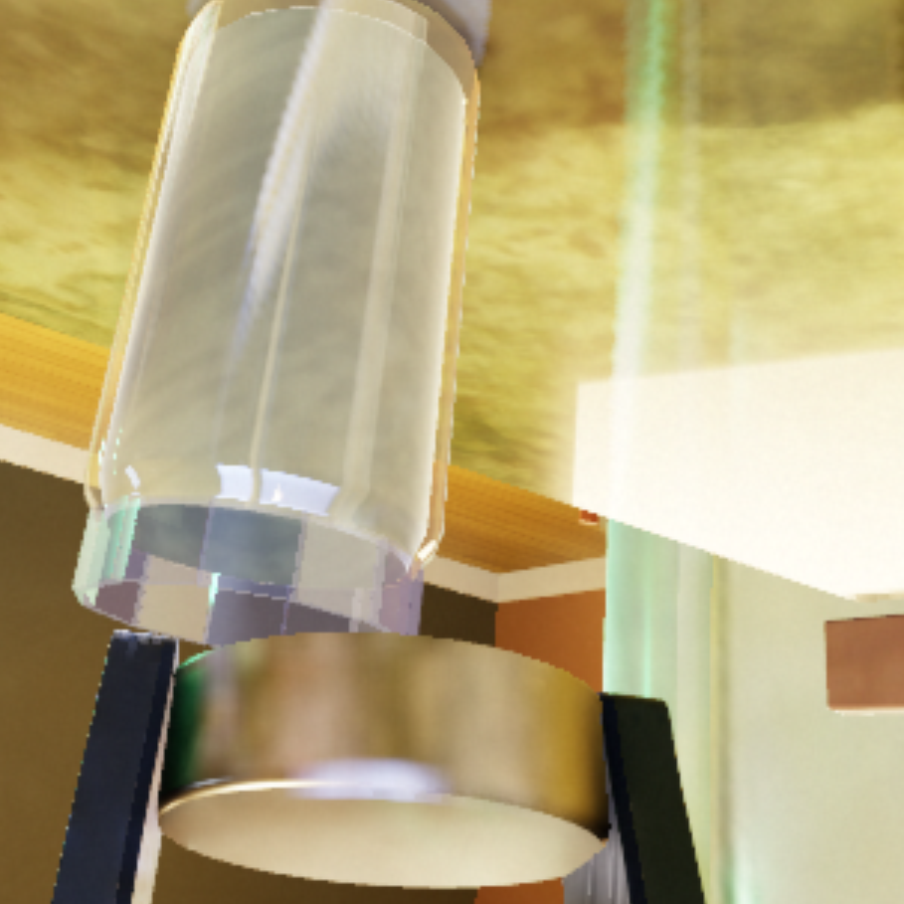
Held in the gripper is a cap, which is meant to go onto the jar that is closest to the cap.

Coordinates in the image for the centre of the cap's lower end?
x=379, y=708
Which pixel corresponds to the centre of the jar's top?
x=243, y=626
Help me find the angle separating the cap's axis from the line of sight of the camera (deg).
73°
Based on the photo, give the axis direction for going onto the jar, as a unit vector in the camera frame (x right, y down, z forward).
[0.15, -0.88, 0.44]
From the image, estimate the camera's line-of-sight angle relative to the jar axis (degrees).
81°
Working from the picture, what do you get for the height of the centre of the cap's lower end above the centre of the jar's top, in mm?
7 mm
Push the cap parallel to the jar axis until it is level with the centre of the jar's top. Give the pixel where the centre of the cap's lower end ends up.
x=387, y=638
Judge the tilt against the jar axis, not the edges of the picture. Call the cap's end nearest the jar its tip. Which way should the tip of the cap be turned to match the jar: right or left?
Right
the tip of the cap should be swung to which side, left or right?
right
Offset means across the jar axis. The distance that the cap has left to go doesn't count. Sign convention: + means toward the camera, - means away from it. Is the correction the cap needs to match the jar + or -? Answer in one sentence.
The correction is -.
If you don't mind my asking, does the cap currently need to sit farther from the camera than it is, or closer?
farther
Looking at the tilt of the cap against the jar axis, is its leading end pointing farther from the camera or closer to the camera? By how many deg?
Farther, 11°
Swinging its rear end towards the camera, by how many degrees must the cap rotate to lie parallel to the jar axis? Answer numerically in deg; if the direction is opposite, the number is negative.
-11
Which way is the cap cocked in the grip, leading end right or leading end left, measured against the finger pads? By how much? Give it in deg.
Left, 2°
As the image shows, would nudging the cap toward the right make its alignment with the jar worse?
Yes
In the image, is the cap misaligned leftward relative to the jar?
No
